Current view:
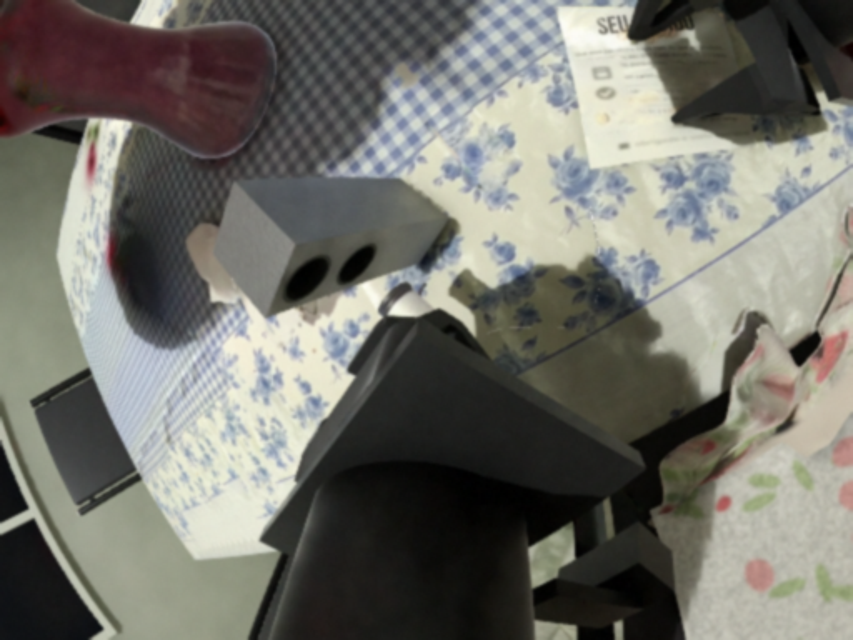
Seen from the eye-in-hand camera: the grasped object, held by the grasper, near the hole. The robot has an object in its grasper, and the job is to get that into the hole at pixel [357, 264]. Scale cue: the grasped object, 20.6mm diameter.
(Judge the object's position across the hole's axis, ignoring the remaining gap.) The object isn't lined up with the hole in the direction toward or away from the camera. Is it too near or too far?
Too far

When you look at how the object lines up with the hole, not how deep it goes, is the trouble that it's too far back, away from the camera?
Yes
